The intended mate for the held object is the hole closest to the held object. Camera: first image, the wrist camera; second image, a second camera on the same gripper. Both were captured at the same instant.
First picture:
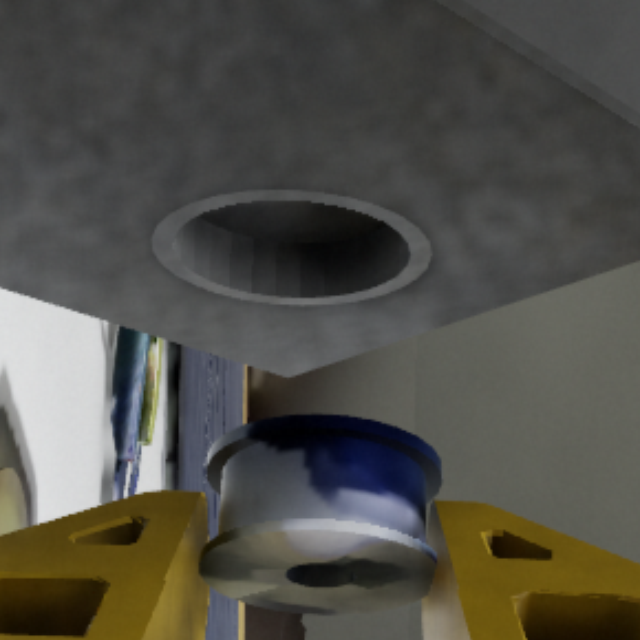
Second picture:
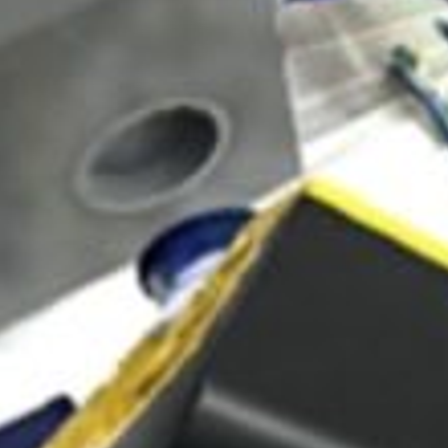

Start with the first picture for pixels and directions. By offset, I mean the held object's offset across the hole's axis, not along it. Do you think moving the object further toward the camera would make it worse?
Yes

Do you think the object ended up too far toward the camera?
Yes
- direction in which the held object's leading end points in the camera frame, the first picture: [0.01, -0.92, 0.39]
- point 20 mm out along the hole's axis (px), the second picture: (207, 253)
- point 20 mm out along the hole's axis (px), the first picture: (287, 444)
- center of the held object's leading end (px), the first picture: (325, 467)
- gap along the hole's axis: 23 mm
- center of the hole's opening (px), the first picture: (292, 253)
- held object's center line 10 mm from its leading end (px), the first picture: (321, 567)
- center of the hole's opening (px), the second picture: (154, 158)
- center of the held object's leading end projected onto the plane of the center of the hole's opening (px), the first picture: (330, 234)
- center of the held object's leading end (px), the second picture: (209, 256)

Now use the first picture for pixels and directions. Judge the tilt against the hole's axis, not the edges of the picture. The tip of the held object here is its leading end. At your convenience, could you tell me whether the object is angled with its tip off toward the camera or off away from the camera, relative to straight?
Away

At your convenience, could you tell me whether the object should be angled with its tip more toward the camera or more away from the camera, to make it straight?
Toward
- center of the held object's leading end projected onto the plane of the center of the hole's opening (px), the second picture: (144, 140)

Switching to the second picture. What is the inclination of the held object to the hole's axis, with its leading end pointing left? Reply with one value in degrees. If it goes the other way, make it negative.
-7

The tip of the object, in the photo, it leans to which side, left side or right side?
right
